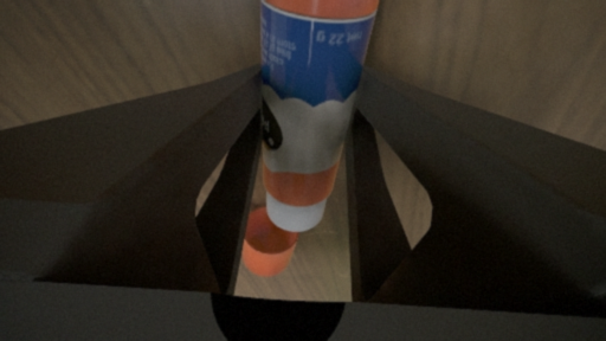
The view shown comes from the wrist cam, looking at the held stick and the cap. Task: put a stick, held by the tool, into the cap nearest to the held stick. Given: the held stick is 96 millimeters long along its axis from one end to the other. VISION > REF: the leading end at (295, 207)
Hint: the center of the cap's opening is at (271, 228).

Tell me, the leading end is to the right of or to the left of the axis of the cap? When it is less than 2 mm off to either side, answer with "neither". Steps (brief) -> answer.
Leading end at (295, 207), cap at (271, 228)
Gap along the axis ≈ 21.7 mm
Pushed straight in, it lands at (288, 234)
Its miss has a component of 18.0 px to the right
Scale that way ≈ 2.09 px/mm
Offset = 18.0 / 2.09 = 8.6 mm
Final answer: right

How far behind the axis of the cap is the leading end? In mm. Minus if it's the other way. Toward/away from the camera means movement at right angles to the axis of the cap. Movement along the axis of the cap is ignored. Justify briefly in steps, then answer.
Leading end at (295, 207), cap at (271, 228)
Gap along the axis ≈ 21.7 mm
Pushed straight in, it lands at (288, 234)
Its miss has a component of 2.7 px toward the viewer
Scale that way ≈ 1.8 px/mm
Offset = 2.7 / 1.8 = 1.5 mm
Final answer: -1.5

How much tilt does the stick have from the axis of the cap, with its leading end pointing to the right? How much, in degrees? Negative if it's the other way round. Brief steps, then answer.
Leading end at (295, 207)
50 mm back along its center line: (306, 106)
If it were straight, that would be at (320, 108)
The difference has a component of 13.8 px to the left
At about 3.31 px/mm, that's 13.8 / 3.31 = 4.2 mm
Its back end leans asin(4.2 / 50) = 5° that way, so its leading end points to the right
Final answer: 5

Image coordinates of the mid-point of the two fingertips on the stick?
(308, 83)

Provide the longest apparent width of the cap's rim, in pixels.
53

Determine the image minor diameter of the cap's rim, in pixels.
45

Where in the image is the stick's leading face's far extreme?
(299, 186)

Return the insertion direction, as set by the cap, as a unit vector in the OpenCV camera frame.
[-0.17, 0.69, 0.70]

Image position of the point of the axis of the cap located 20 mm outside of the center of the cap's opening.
(275, 202)

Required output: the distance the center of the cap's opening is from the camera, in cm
14.1 cm

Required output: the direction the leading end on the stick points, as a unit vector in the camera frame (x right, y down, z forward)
[-0.09, 0.70, 0.71]

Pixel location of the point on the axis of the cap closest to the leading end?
(276, 200)
